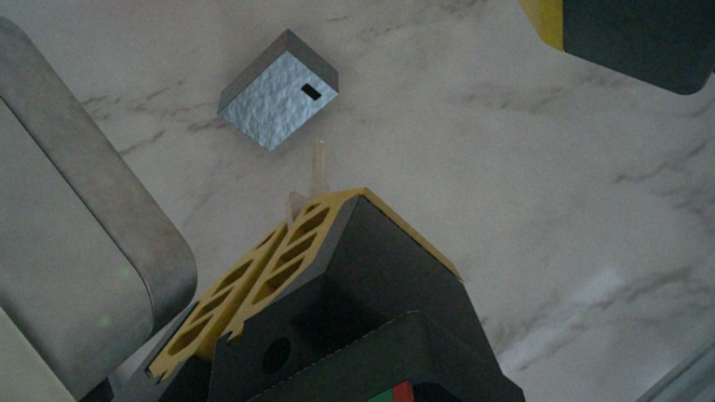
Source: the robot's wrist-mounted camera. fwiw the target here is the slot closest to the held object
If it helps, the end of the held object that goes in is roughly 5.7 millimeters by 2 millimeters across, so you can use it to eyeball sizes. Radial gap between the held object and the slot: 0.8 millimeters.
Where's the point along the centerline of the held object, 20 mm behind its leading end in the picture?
(320, 183)

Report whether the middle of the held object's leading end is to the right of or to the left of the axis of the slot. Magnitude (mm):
right, 3 mm

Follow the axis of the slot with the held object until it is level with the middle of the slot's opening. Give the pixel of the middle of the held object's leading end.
(319, 85)

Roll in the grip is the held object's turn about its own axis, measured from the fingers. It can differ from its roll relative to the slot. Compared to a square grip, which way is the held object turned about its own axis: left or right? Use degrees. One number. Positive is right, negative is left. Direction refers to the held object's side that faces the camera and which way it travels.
-5

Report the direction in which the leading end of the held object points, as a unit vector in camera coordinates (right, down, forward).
[-0.06, -0.68, 0.74]

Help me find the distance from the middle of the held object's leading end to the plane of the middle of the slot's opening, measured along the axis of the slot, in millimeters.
30 mm

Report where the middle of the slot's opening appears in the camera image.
(311, 92)

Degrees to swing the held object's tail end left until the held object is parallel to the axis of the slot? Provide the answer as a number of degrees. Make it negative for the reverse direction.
+1

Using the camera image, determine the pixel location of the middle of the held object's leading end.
(319, 140)

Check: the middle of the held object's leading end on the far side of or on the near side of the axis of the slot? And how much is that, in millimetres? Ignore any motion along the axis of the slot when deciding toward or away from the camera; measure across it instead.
near side, 3 mm

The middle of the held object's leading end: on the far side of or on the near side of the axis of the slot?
near side

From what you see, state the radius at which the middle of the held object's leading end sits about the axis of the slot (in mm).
4 mm
